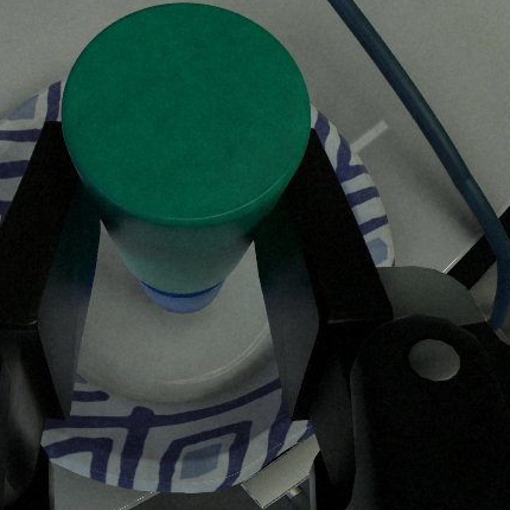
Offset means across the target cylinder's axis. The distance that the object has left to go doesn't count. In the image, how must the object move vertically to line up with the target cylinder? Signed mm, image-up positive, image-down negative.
+2.6 mm

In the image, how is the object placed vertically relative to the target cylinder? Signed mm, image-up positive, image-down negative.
-2.6 mm

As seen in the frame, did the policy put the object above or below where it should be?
Below
